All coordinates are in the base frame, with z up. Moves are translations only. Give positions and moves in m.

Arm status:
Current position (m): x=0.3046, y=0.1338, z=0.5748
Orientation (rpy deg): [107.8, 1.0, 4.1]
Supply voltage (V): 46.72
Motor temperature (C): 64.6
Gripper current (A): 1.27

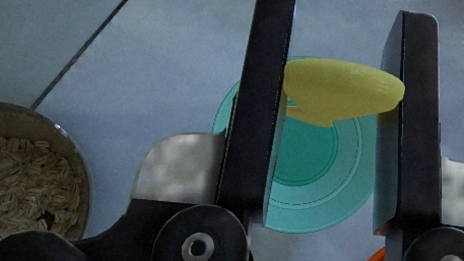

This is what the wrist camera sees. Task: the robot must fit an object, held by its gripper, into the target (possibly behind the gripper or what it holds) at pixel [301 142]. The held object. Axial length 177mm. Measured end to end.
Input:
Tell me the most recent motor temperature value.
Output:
64.6 C

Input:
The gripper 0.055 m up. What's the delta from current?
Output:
x=0.0000, y=0.0000, z=0.0550
